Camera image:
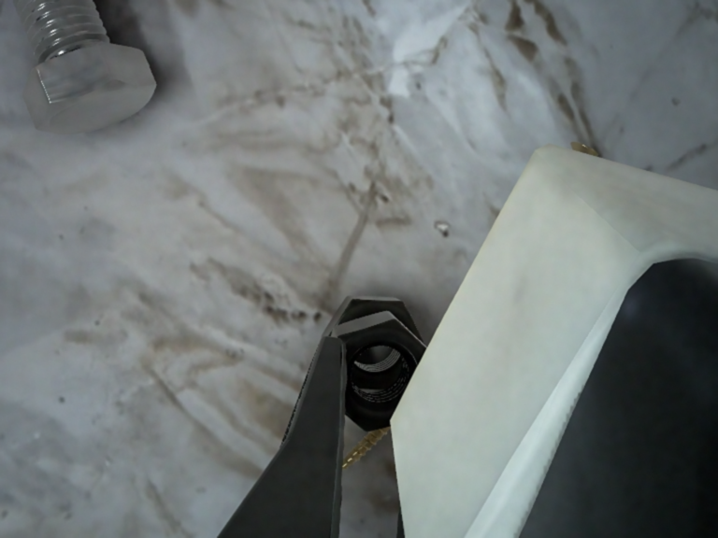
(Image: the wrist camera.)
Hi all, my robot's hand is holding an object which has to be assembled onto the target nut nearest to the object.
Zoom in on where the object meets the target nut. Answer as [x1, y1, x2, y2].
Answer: [250, 260, 450, 460]
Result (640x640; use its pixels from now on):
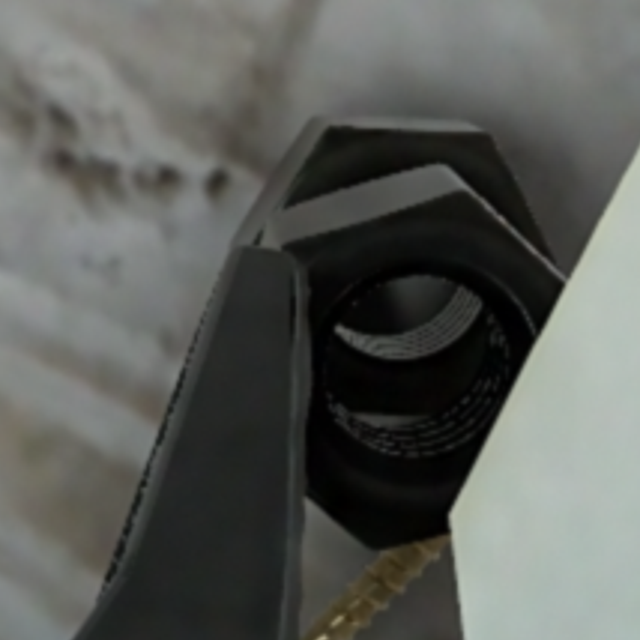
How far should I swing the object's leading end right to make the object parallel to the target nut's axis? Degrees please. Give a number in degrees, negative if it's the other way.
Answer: -1
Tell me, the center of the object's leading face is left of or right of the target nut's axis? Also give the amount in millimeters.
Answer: Left, 2.1 mm
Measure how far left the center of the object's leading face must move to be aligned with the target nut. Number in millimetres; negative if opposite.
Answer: -2.1
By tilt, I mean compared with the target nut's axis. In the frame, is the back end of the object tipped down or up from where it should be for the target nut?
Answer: down
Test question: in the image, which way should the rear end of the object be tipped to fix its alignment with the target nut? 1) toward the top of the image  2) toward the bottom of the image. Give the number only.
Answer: 1
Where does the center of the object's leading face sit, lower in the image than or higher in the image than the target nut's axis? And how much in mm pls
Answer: Lower, 2.3 mm
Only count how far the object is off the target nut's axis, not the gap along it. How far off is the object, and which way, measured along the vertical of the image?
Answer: 2.3 mm toward the bottom
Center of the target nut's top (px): (402, 274)
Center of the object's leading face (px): (395, 331)
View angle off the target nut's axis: 12°
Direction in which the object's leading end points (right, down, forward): [-0.12, -0.11, 0.99]
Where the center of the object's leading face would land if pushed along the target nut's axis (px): (373, 306)
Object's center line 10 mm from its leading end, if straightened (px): (418, 357)
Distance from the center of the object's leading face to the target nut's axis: 3.1 mm
